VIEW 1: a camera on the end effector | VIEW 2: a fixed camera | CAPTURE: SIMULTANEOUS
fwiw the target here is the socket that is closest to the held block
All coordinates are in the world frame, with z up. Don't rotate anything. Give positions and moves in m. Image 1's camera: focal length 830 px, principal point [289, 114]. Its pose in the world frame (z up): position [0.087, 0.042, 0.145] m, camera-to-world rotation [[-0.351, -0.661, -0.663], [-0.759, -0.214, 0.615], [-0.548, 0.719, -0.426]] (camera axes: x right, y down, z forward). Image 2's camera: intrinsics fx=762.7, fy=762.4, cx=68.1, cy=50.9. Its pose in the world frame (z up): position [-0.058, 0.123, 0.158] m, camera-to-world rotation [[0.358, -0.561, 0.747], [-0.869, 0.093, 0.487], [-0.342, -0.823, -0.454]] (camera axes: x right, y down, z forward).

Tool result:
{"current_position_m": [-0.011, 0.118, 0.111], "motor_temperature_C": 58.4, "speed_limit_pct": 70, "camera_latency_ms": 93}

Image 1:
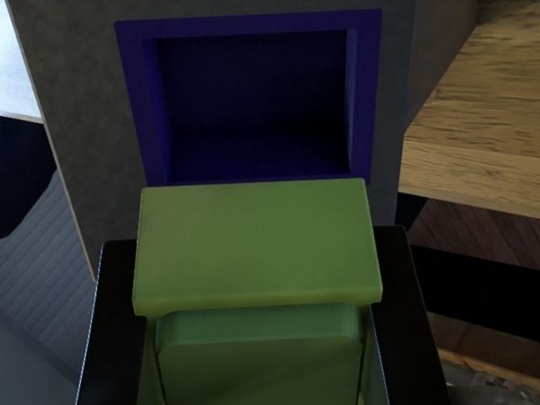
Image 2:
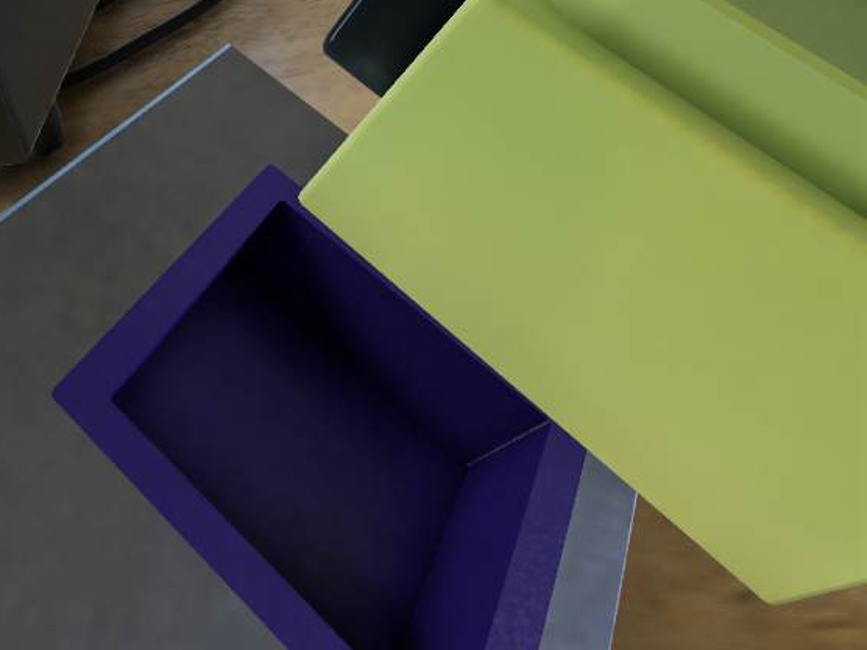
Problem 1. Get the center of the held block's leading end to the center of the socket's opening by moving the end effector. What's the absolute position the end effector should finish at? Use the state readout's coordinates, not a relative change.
[-0.011, 0.137, 0.087]
